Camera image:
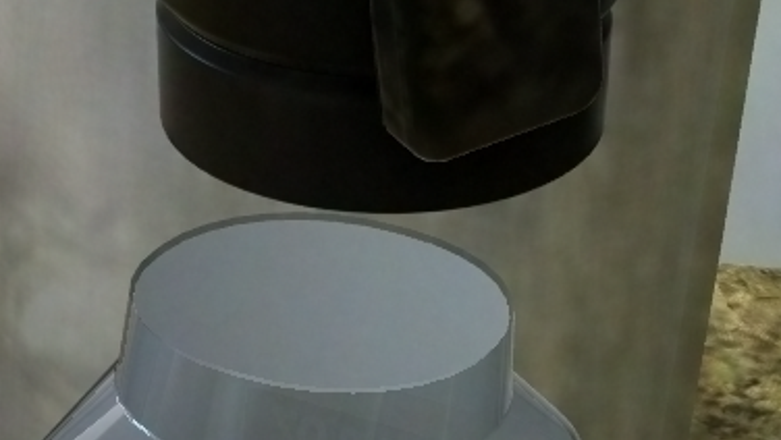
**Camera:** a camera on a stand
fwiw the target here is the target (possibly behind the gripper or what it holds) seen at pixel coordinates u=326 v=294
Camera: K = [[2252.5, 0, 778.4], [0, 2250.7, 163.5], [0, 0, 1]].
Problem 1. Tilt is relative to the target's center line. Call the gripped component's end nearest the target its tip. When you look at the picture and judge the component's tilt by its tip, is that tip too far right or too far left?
The tip is too far right.
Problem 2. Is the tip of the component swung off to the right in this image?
Yes.
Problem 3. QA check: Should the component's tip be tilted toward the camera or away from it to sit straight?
The tip should be tilted 3° toward the camera.
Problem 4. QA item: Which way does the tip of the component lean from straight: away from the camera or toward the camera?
The tip leans 3° away from the camera.
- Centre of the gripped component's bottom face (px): [386, 113]
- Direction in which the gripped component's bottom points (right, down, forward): [-0.10, 0.89, 0.44]
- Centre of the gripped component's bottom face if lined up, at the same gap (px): [344, 111]
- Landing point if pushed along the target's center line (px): [367, 295]
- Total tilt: 5°
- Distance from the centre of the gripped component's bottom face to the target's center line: 4.5 mm
